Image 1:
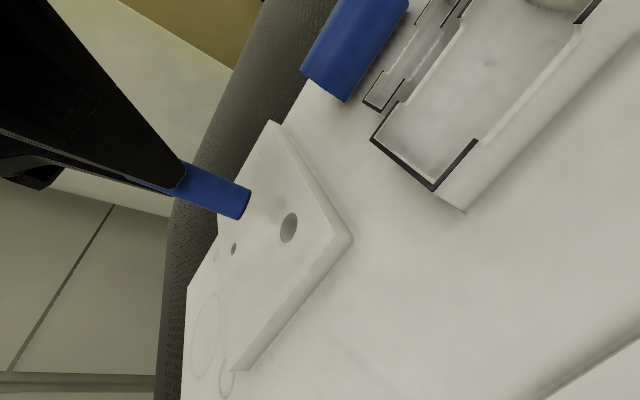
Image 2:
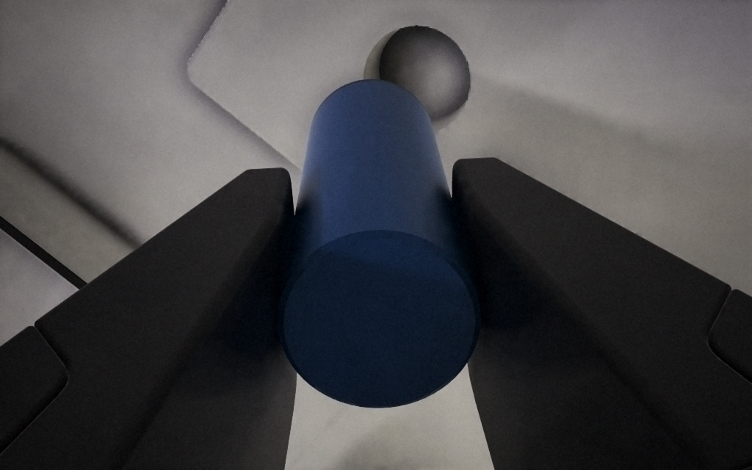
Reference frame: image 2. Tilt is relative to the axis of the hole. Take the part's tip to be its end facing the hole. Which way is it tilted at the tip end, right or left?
left
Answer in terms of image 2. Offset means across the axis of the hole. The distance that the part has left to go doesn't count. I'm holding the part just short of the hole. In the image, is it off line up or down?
down
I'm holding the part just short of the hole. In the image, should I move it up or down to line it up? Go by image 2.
up
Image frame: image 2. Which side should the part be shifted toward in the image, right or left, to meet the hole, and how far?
Right, 2.0 mm
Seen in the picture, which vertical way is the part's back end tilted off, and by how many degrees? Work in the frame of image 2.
Down, 6°
